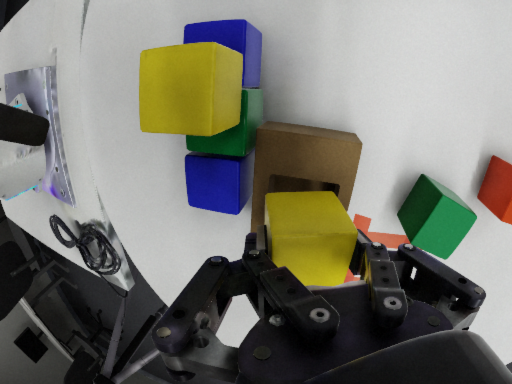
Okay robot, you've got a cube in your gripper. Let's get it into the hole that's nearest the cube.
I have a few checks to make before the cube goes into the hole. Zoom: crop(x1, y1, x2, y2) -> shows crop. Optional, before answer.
crop(220, 160, 360, 300)
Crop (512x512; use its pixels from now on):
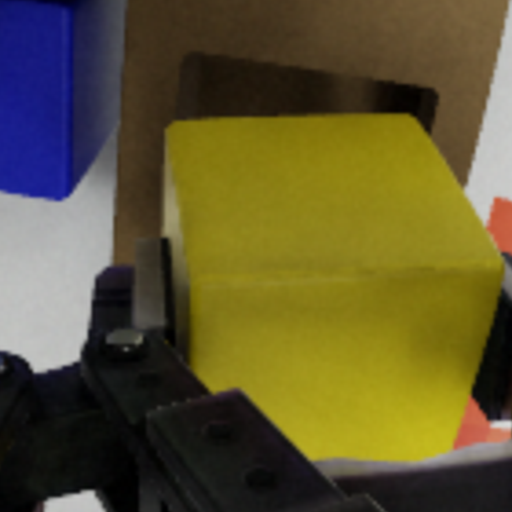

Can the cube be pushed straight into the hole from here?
No. Swing the cube's rear end 16 deg left, pivoting on its leading end. Turn it 4 deg clockwise, as seen from its rear end. Then guide it straight in.

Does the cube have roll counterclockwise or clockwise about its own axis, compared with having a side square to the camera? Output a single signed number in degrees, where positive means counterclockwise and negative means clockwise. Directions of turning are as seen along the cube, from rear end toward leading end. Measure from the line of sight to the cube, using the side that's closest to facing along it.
-17
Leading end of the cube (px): [283, 218]
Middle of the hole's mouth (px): [292, 182]
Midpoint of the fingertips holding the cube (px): [298, 269]
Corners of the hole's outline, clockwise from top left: [180, 47], [440, 90], [389, 302], [161, 260]
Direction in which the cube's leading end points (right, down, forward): [-0.01, -0.47, 0.88]
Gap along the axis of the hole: 14 mm
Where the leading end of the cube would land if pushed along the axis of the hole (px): [290, 185]
